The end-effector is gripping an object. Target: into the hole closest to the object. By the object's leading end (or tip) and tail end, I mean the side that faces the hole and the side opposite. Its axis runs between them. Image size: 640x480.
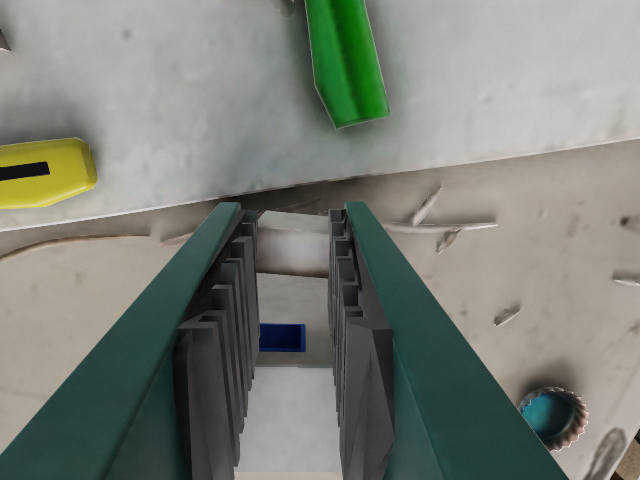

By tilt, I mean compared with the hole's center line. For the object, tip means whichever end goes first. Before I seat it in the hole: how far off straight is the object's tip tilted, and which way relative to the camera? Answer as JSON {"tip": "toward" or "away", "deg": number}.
{"tip": "away", "deg": 8.1}

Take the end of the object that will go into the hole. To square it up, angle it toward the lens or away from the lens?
Toward the lens

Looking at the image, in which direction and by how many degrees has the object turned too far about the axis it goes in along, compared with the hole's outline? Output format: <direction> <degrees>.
clockwise 9.1

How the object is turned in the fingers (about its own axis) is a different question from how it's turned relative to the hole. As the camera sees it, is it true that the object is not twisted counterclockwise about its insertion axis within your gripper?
Yes

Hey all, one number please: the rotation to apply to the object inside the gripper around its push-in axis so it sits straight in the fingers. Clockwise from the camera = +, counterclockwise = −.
-9.6°

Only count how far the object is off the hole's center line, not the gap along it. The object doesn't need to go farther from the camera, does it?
Yes, it does.

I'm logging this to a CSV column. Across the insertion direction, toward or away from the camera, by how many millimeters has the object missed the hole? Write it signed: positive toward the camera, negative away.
1

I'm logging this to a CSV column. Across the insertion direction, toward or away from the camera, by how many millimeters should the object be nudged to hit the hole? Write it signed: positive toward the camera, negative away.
-1

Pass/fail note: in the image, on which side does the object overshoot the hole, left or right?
Right

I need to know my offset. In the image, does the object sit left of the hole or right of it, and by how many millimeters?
Right of it, 8 mm
